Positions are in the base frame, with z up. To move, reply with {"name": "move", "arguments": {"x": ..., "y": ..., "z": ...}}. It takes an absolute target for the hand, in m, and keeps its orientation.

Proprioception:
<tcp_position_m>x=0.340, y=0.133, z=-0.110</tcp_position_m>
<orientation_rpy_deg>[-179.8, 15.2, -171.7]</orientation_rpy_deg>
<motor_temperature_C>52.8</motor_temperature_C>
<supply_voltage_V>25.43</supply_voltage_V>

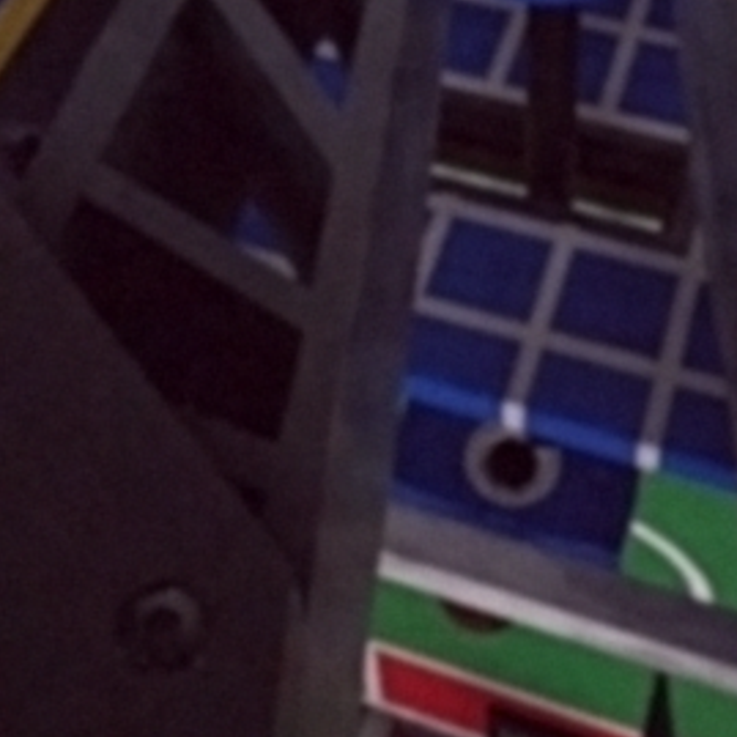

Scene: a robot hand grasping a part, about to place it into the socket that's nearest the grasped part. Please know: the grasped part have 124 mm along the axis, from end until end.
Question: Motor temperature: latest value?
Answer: 52.8 C
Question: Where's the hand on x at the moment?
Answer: 0.340 m
